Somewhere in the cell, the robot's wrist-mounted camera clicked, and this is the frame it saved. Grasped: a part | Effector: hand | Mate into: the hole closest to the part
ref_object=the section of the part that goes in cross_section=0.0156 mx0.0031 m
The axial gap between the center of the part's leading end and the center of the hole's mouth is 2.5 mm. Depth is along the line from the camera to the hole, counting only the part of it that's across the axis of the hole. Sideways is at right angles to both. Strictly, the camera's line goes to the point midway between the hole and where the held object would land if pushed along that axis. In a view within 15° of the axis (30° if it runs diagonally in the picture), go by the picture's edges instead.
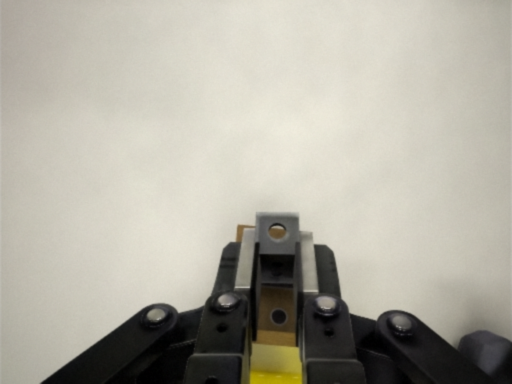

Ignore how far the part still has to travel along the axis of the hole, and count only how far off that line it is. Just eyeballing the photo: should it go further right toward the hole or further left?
It should go further right.
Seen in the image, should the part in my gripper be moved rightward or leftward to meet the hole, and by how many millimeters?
Rightward, 1.2 mm
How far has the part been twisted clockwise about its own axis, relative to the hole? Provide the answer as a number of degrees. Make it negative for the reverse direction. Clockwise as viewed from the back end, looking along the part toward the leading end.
-1.2
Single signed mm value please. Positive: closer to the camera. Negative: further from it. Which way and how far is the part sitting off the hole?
1.3
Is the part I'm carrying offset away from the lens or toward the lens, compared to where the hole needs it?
It's offset toward the lens.
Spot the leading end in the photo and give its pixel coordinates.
[276, 279]
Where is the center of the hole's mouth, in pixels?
[280, 280]
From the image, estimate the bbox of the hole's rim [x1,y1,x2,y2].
[257, 271, 302, 289]
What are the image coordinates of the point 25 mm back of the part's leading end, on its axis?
[277, 252]
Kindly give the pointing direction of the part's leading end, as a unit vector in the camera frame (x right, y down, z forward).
[0.04, 0.55, 0.83]
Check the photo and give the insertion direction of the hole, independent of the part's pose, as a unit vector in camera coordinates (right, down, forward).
[-0.11, 0.54, 0.83]
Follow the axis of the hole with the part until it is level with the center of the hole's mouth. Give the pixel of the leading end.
[276, 281]
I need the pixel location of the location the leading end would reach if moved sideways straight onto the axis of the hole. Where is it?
[281, 278]
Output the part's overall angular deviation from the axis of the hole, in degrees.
8.6 degrees
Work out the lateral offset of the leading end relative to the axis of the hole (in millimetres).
1.8 mm
